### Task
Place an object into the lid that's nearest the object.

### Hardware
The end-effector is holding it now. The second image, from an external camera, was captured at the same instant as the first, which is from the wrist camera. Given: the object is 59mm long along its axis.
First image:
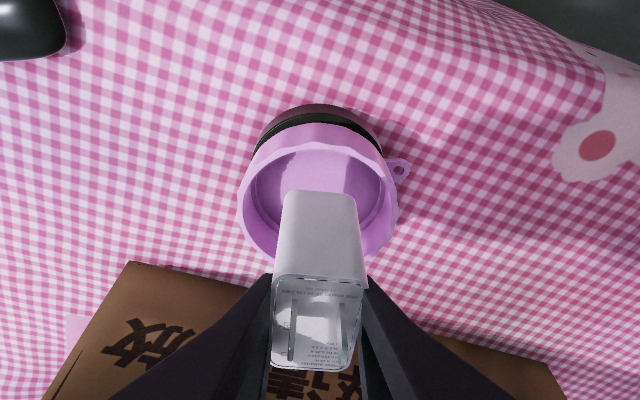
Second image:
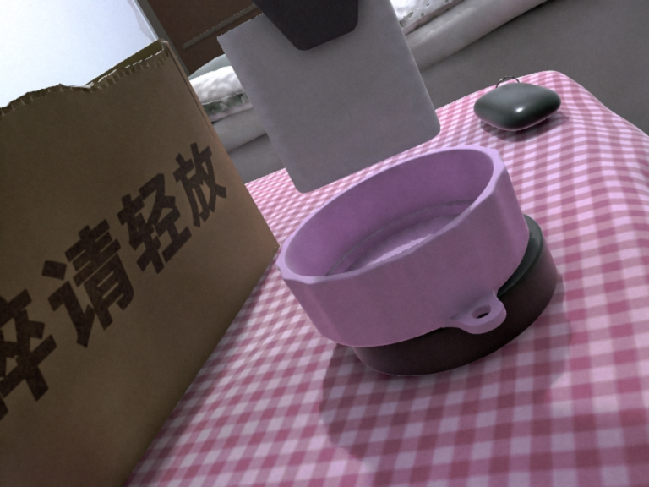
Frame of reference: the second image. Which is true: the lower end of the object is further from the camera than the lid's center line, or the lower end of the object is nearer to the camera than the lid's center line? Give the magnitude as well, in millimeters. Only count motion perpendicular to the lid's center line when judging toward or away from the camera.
further, 0.4 mm
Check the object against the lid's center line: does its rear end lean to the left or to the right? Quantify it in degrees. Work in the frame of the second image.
right, 1.1°
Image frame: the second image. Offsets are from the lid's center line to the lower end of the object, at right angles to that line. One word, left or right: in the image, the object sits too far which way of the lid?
right
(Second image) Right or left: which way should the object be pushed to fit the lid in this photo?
It should be pushed to the left.
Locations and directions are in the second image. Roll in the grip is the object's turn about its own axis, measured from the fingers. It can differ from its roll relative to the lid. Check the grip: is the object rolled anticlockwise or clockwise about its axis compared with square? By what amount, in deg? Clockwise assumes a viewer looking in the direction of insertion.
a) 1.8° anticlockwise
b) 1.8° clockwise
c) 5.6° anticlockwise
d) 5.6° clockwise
d
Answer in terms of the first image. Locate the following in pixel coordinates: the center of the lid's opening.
(317, 216)
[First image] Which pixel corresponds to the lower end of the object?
(315, 234)
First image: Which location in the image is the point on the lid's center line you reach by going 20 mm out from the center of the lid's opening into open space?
(316, 247)
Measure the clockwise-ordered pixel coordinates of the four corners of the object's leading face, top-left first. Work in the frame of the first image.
(285, 185), (357, 193), (341, 275), (278, 270)
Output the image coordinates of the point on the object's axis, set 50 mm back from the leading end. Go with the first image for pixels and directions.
(313, 347)
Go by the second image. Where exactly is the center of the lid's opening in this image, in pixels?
(384, 208)
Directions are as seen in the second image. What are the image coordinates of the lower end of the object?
(369, 153)
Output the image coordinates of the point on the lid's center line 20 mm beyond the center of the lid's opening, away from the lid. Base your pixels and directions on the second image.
(352, 145)
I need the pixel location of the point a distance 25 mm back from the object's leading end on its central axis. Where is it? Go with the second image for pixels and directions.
(328, 67)
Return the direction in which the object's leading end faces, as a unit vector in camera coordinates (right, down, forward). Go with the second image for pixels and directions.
[0.44, 0.82, 0.36]
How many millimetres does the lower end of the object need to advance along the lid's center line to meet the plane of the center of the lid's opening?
15.8 mm
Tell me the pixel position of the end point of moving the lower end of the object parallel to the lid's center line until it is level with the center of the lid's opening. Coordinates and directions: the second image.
(393, 203)
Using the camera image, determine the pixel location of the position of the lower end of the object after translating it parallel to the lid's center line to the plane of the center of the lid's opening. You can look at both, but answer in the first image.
(316, 210)
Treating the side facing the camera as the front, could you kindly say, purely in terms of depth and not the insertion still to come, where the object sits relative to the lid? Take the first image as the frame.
In front of it
